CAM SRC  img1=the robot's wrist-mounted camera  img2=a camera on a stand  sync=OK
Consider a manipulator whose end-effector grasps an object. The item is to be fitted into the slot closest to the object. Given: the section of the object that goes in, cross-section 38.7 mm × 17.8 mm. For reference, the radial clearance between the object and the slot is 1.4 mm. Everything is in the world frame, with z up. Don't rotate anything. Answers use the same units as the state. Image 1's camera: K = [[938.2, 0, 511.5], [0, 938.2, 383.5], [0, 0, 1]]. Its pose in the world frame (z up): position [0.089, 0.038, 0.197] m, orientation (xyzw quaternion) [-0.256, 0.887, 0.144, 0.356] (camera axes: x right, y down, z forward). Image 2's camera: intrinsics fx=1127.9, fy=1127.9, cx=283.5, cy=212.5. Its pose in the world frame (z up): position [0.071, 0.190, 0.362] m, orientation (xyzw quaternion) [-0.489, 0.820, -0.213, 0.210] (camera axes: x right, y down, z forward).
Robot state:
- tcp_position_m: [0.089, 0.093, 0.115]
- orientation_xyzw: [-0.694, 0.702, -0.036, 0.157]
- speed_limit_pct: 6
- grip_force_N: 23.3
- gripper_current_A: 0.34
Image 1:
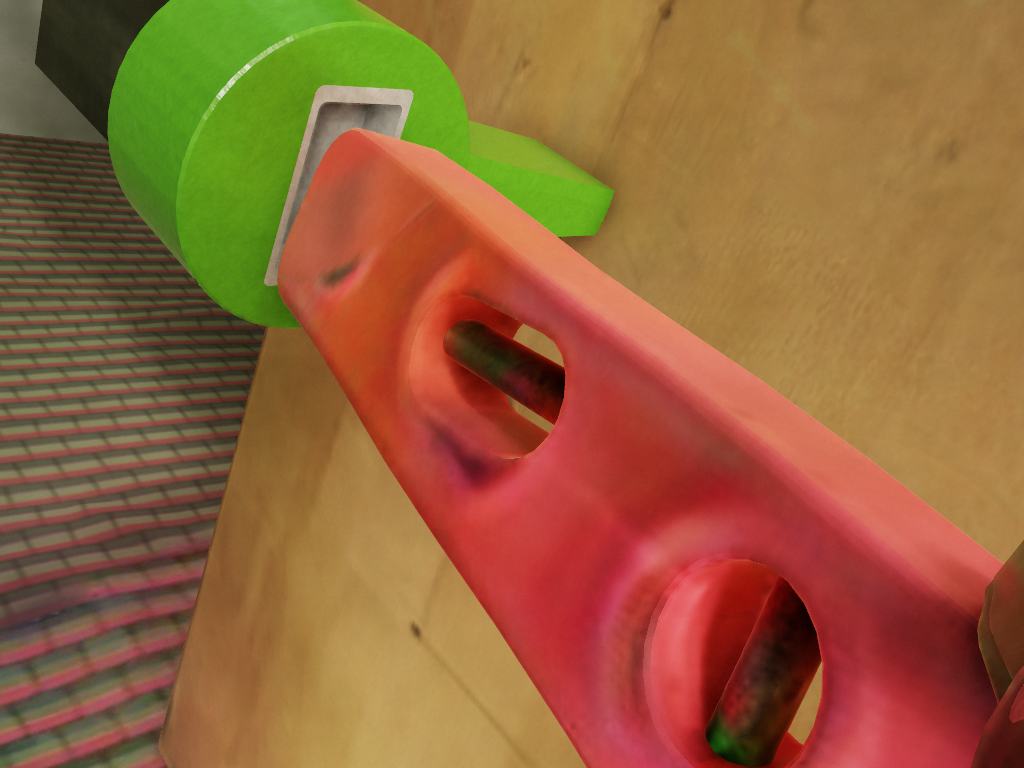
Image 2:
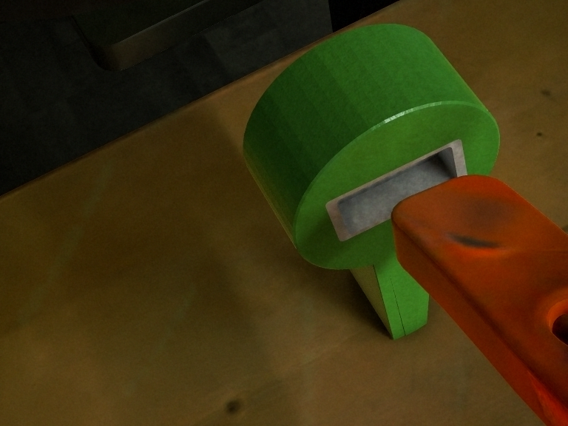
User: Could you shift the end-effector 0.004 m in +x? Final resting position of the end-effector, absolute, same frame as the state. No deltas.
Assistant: [0.093, 0.093, 0.115]
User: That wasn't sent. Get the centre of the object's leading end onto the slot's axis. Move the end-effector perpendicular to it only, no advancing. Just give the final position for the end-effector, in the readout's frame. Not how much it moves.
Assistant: [0.089, 0.096, 0.105]
